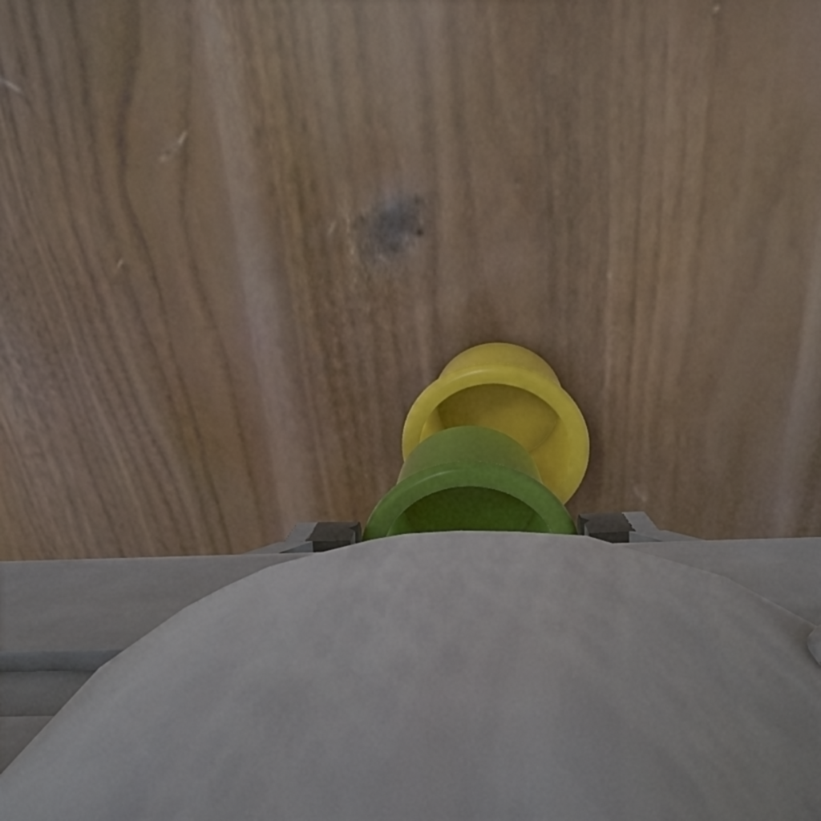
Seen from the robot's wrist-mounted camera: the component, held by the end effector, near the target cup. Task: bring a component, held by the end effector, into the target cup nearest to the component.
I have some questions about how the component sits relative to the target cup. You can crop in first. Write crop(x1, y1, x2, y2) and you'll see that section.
crop(300, 220, 650, 570)
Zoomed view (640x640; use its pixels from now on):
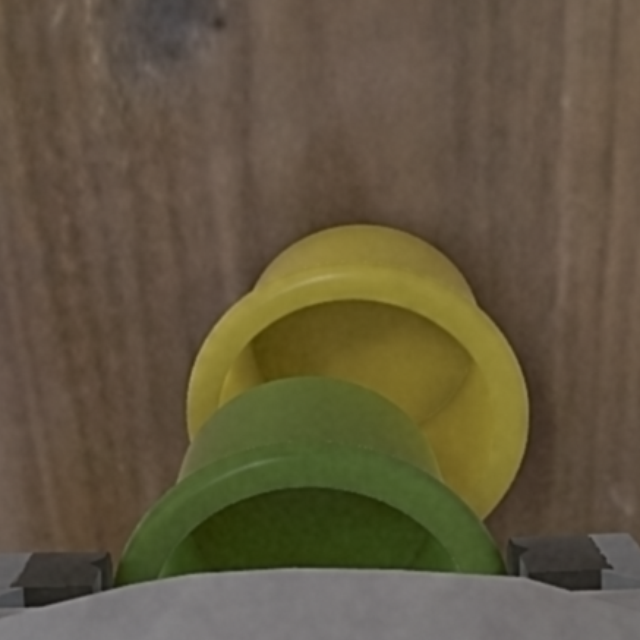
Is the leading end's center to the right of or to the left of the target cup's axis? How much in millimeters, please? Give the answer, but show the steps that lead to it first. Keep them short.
Leading end at (309, 495), target cup at (354, 426)
Gap along the axis ≈ 20.6 mm
Pushed straight in, it lands at (317, 428)
Its miss has a component of 36.8 px to the left
Scale that way ≈ 6.22 px/mm
Offset = 36.8 / 6.22 = 5.9 mm
=> left, 5.9 mm
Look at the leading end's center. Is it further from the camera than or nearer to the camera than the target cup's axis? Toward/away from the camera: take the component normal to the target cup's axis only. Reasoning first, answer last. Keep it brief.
Leading end at (309, 495), target cup at (354, 426)
Gap along the axis ≈ 20.6 mm
Pushed straight in, it lands at (317, 428)
Its miss has a component of 5.7 px further from the camera
Scale that way ≈ 5.42 px/mm
Offset = 5.7 / 5.42 = 1.1 mm
=> further
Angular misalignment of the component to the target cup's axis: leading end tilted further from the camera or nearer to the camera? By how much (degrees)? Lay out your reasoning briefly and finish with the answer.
Leading end at (309, 495)
10 mm back along its center line: (309, 528)
If it were straight, that would be at (305, 531)
The difference has a component of 3.6 px nearer to the camera
At about 5.9 px/mm, that's 3.6 / 5.9 = 0.6 mm
Its tail end leans asin(0.6 / 10) = 3° that way, so its leading end points further from the camera
=> further, 3°
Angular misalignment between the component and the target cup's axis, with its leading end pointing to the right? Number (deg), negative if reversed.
-4
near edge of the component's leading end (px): (319, 375)
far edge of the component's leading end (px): (299, 607)
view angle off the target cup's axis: 29°
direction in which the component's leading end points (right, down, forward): [0.06, -0.38, 0.92]
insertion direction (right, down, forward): [0.13, -0.43, 0.89]
